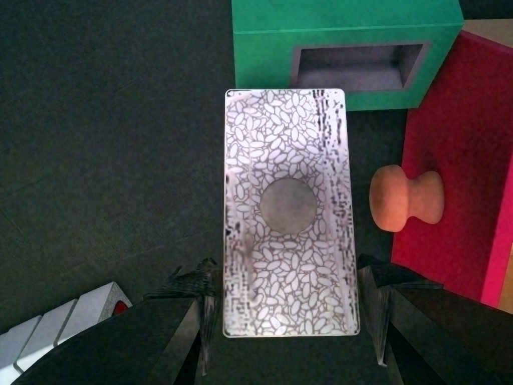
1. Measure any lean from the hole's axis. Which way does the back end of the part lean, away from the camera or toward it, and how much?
Away from the camera, 11 degrees.
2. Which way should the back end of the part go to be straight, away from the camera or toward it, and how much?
Toward the camera, 11 degrees.
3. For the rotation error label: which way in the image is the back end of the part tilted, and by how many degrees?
Left, 4°
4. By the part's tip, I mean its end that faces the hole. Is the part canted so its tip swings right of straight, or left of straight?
Right
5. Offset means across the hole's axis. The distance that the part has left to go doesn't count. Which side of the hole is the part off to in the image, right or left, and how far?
Left, 23.5 mm
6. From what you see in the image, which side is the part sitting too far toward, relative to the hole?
The left
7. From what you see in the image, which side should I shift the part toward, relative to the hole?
The right
